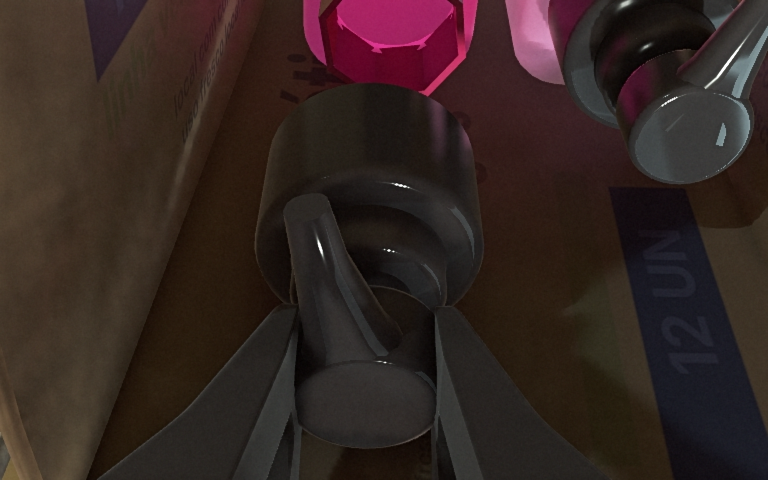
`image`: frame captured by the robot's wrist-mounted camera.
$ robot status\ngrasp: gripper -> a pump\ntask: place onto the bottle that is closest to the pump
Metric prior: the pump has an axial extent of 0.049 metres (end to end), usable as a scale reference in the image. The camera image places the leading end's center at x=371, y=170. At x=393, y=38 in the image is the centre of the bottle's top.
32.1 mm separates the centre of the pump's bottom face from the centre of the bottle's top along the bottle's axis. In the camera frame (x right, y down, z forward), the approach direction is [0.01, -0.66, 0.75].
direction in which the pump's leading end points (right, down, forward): [0.00, -0.68, 0.73]
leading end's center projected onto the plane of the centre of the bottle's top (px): x=375, y=73
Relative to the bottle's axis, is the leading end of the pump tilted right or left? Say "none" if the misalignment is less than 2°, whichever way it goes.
none
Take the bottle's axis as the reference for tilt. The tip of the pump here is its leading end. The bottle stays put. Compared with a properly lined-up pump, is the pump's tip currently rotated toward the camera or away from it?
The tip is rotated 2° toward the camera.
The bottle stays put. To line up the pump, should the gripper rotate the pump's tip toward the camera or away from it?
Rotate the tip 2° away from the camera.
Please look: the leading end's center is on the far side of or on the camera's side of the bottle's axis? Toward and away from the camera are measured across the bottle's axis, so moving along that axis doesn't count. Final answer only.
far side
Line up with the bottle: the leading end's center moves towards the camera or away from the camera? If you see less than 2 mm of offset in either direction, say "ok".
towards
